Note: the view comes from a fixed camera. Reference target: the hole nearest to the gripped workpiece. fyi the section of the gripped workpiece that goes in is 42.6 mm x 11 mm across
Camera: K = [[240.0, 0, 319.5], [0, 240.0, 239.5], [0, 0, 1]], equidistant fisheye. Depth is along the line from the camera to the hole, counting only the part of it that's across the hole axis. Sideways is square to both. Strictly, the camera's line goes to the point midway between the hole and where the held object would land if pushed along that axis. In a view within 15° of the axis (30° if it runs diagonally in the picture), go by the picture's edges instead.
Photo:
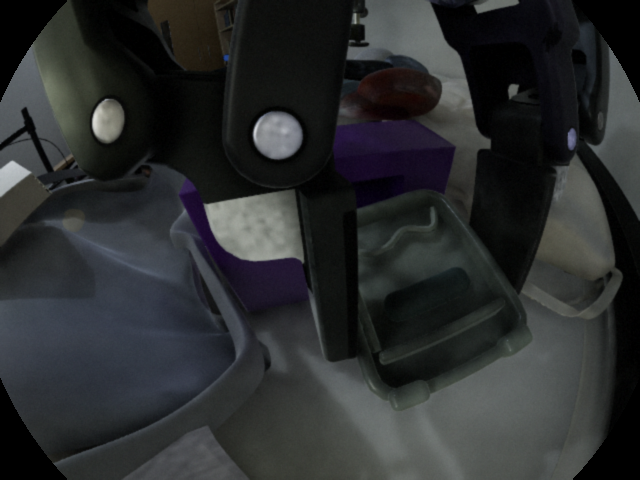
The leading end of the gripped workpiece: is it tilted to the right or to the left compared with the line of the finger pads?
Left
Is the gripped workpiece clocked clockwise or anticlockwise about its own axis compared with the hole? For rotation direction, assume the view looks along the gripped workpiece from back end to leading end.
Anticlockwise
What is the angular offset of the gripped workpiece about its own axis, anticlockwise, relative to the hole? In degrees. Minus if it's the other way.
11
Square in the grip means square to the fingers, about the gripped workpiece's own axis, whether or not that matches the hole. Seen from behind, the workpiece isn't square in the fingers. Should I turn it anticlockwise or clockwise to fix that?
clockwise
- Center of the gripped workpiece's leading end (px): x=378, y=212
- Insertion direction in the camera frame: [-0.20, -0.68, 0.70]
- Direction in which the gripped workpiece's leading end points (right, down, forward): [-0.22, -0.73, 0.65]
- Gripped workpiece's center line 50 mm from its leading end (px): x=450, y=357
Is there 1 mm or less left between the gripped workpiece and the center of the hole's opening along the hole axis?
No
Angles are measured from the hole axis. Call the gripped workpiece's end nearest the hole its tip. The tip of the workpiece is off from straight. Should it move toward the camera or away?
away
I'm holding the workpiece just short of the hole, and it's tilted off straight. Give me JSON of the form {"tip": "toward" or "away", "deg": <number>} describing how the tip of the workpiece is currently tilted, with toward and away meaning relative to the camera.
{"tip": "toward", "deg": 4}
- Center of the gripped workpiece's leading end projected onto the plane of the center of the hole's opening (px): x=369, y=197
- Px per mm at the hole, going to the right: 2.9
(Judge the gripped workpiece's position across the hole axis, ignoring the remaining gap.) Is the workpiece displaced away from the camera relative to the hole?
Yes
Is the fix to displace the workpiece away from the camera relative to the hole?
No
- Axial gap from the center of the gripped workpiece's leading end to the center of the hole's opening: 8.6 mm
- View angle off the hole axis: 39°
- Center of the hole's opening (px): x=347, y=198
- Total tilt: 4°
